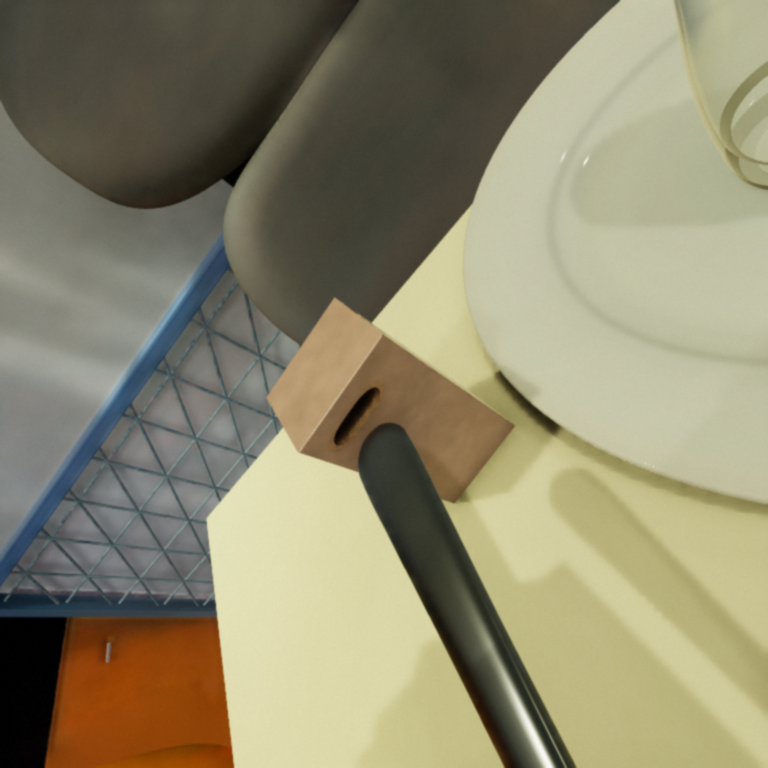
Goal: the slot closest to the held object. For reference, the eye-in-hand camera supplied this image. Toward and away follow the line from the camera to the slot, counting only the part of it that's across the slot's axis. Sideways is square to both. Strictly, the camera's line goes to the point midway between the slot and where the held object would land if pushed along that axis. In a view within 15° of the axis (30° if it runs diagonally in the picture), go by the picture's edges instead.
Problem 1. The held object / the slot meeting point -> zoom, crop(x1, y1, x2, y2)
crop(290, 280, 680, 670)
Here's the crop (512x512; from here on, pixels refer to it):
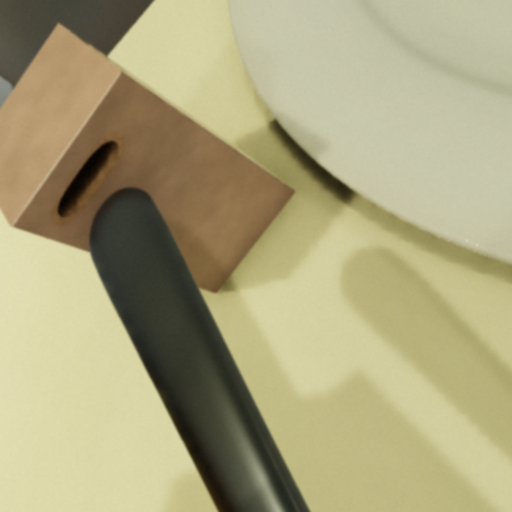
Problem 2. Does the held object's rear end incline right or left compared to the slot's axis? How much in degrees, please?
left, 9 degrees
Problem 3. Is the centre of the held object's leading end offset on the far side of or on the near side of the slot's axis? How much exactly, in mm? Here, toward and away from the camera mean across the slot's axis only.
near side, 2 mm
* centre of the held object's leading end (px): (106, 200)
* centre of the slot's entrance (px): (88, 179)
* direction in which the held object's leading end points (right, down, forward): [-0.35, -0.53, 0.77]
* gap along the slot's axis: 12 mm
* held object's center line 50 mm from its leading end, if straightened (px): (240, 359)
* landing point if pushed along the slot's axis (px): (85, 175)
